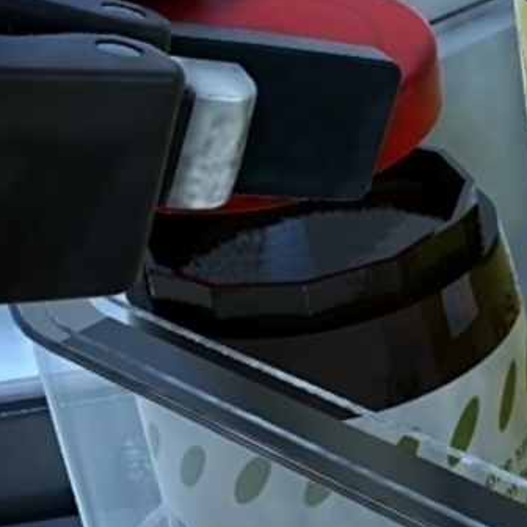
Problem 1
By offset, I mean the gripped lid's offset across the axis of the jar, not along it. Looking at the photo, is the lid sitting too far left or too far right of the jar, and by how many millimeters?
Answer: Too far left, 6 mm
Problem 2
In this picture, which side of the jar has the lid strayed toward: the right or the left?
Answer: It has strayed toward the left.
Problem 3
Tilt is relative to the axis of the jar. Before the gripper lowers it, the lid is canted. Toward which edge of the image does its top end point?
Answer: Right
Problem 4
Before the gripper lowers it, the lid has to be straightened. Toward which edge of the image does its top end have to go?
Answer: Left
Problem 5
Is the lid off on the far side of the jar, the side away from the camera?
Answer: Yes
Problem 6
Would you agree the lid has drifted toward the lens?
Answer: No
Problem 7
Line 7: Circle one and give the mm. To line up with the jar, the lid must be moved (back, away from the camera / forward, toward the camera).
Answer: Forward, toward the camera, 2 mm
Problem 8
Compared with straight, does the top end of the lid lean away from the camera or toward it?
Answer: toward
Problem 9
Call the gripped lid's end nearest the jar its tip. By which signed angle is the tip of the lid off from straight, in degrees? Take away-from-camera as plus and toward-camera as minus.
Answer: +5°
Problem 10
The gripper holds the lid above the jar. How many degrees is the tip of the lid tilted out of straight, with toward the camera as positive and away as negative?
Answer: -5°
